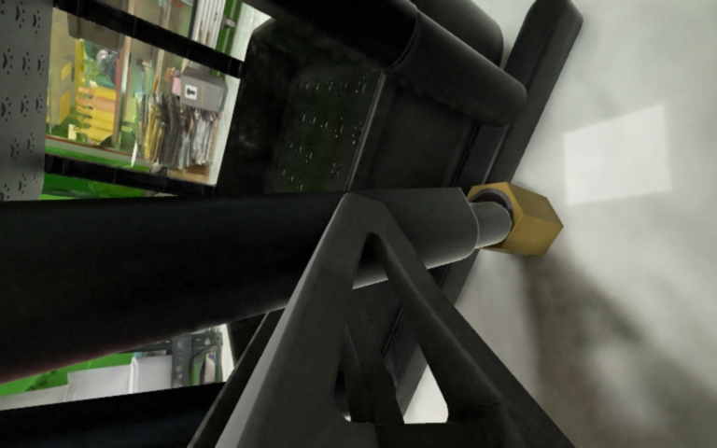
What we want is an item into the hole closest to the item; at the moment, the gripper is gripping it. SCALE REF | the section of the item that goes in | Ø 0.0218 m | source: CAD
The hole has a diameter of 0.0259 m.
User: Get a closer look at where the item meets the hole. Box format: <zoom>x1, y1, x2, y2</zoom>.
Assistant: <zoom>370, 120, 550, 300</zoom>
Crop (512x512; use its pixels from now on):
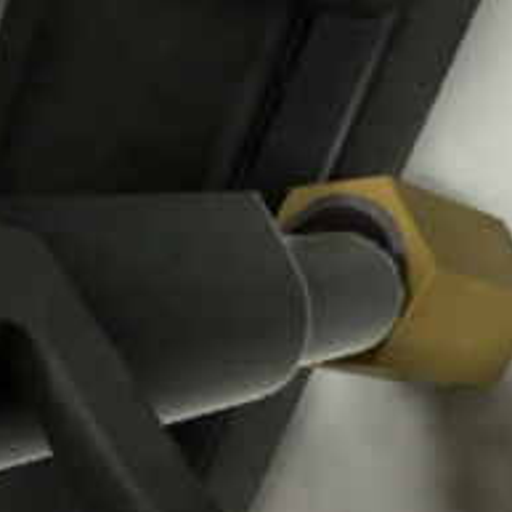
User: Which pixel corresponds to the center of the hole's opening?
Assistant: (329, 271)
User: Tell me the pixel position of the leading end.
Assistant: (344, 291)
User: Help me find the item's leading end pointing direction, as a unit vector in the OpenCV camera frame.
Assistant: [0.79, -0.09, 0.60]
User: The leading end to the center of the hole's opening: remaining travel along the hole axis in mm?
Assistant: 9 mm
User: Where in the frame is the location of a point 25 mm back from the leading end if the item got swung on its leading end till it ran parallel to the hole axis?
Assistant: (254, 269)
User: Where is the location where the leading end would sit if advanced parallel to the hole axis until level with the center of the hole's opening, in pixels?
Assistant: (372, 299)
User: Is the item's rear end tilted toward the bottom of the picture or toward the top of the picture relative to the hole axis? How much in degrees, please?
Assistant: 12° down
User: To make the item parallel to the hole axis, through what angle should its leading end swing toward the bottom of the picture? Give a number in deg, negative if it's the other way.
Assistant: 12
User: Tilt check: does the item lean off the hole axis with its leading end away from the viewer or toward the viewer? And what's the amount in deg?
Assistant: 7° away
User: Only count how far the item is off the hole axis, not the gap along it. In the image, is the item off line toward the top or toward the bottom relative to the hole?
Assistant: Toward the bottom
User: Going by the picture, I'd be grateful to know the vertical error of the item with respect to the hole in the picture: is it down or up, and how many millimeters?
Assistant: Down, 3 mm
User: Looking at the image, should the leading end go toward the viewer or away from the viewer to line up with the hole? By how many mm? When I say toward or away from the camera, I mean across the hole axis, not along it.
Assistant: 10 mm away
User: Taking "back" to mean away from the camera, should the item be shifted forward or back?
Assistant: back
